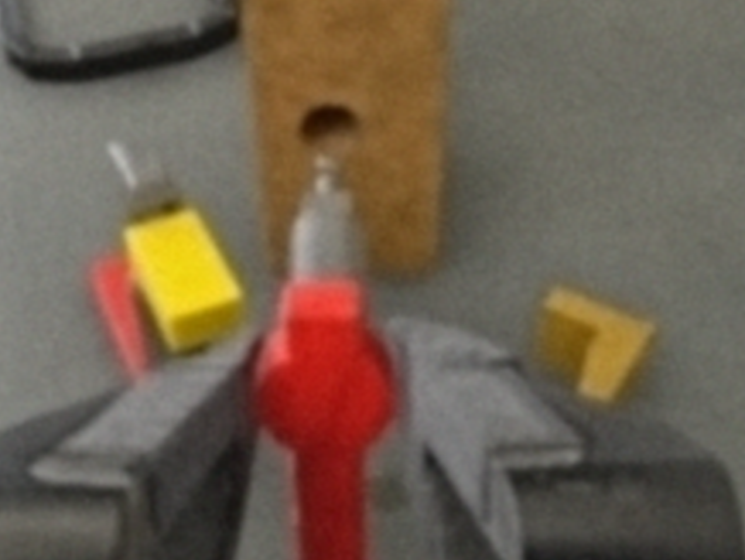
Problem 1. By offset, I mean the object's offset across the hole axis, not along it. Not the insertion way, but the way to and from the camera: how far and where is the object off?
2.0 mm too close to the camera
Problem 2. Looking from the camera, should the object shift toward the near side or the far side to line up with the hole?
Far side
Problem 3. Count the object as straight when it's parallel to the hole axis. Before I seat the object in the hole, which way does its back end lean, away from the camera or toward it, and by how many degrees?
Toward the camera, by 12.2 degrees.
